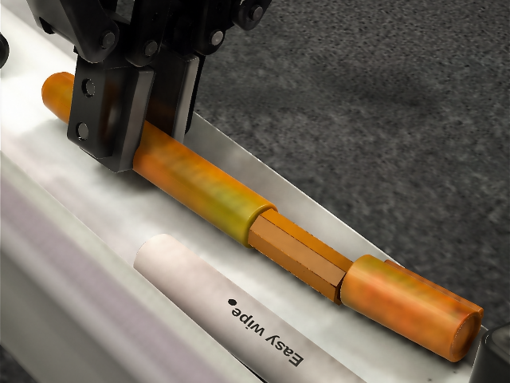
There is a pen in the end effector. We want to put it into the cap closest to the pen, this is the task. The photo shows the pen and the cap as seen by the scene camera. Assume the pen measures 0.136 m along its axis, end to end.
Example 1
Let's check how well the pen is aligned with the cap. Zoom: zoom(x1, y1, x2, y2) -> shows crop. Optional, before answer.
zoom(240, 200, 410, 370)
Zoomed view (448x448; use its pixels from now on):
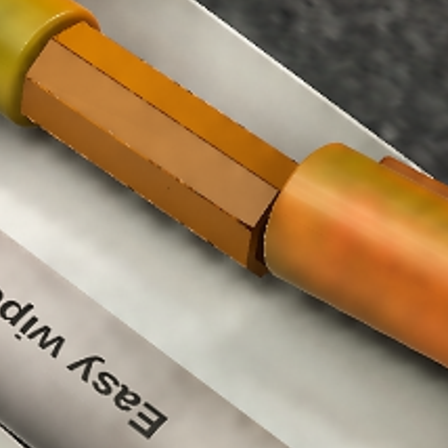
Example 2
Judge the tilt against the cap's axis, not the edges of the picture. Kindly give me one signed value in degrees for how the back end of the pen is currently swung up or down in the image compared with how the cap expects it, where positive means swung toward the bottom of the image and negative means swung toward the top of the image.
-5°
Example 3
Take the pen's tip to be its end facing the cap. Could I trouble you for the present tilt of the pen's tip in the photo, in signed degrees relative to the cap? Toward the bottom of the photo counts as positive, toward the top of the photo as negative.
+5°
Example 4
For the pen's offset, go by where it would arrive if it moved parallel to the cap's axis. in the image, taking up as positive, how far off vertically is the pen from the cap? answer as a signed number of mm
-3 mm
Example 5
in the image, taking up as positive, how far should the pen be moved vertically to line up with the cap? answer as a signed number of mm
+3 mm
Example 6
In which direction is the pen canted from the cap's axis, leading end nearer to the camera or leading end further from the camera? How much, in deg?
1° nearer
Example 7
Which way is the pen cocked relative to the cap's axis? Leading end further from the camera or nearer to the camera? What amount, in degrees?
1° nearer
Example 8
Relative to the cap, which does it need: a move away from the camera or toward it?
toward
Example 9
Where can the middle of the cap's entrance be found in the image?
x=307, y=209
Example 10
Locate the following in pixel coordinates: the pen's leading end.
x=287, y=226
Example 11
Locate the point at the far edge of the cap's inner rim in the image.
x=333, y=223
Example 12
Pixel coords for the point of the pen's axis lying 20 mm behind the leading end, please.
x=157, y=138
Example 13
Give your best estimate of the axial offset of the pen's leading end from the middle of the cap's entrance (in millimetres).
2
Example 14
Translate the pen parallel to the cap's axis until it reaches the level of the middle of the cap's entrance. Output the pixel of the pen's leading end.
x=303, y=234
